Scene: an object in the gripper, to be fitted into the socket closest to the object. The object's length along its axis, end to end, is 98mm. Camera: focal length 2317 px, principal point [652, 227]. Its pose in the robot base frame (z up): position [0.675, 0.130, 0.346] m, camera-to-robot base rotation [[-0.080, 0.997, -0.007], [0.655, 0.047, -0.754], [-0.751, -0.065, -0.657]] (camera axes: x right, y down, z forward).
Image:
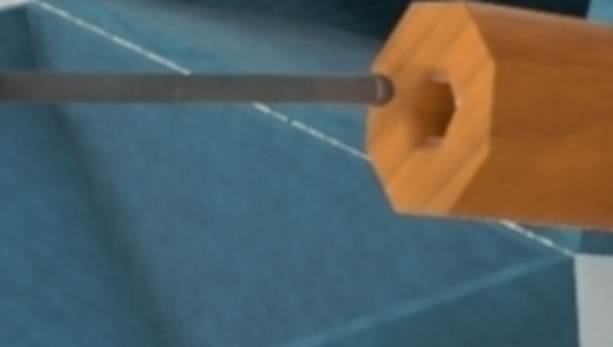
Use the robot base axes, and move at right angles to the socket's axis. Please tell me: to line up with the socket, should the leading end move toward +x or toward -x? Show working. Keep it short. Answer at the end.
Move toward the bottom of the picture ≈ 1.3 mm, along [1.00, -0.07, 0.00]
Move away from the viewer ≈ -5.4 mm, along [-0.07, -1.00, 0.00]
x: 1.3 × 1.0 + -5.4 × -0.07 = 1.7 mm
Answer: +x
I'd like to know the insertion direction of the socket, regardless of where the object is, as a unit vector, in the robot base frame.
[0.00, 0.00, -1.00]
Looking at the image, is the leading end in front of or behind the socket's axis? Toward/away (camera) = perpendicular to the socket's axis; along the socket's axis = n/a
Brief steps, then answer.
Leading end at [391, 90], socket at [427, 107]
Gap along the axis ≈ 0.9 mm
Pushed straight in, it lands at [399, 91]
Its miss has a component of 29.7 px away from the viewer
Scale that way ≈ 5.51 px/mm
Offset = 29.7 / 5.51 = 5.4 mm
Answer: Behind
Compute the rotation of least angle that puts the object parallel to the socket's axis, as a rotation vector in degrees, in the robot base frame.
[1, -6, 0]
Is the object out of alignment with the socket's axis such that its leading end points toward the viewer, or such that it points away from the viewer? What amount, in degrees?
1 deg away
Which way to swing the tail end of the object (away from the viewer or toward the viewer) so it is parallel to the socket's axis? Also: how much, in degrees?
1 deg away
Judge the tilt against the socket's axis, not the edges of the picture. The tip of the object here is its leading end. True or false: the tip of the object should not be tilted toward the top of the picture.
True
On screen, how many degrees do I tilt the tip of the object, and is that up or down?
6°, down
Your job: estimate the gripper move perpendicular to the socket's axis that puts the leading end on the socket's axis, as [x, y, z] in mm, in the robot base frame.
[1.7, 5.3, 0.0]
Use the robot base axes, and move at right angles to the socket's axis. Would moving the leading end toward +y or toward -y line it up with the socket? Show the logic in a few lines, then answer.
Move toward the bottom of the picture ≈ 1.3 mm, along [1.00, -0.07, 0.00]
Move away from the viewer ≈ -5.4 mm, along [-0.07, -1.00, 0.00]
y: 1.3 × -0.07 + -5.4 × -1.0 = 5.3 mm
Answer: +y
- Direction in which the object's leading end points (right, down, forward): [0.75, -0.03, 0.66]
